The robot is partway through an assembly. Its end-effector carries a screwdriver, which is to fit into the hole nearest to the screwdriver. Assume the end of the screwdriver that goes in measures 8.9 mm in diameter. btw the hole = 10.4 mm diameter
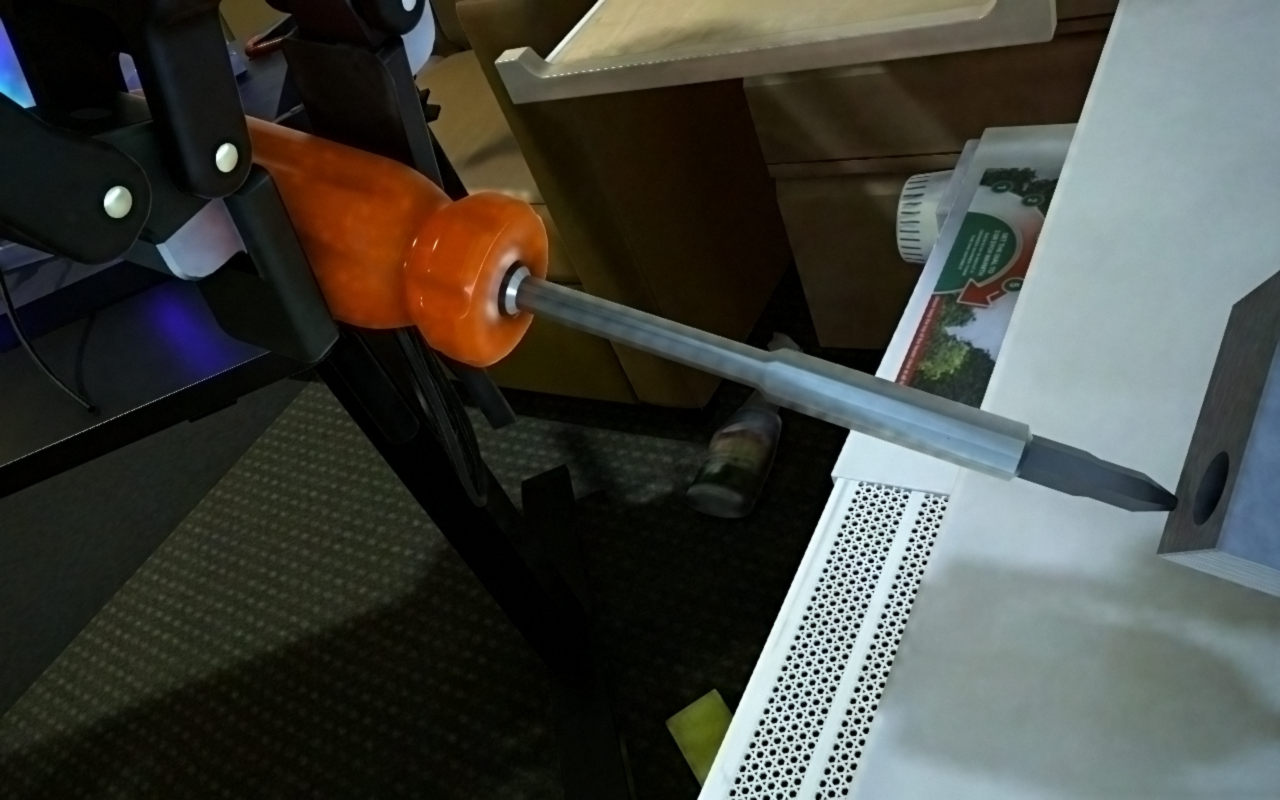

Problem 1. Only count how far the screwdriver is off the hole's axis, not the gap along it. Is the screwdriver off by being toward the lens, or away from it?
Away from the lens, 7.7 mm.
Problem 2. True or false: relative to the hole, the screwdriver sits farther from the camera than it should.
True
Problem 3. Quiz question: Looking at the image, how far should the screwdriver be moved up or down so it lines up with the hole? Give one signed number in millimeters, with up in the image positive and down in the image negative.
+3.5 mm
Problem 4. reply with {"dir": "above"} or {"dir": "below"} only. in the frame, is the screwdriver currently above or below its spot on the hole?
{"dir": "below"}
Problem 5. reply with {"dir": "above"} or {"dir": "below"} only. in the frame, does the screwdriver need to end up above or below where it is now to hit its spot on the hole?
{"dir": "above"}
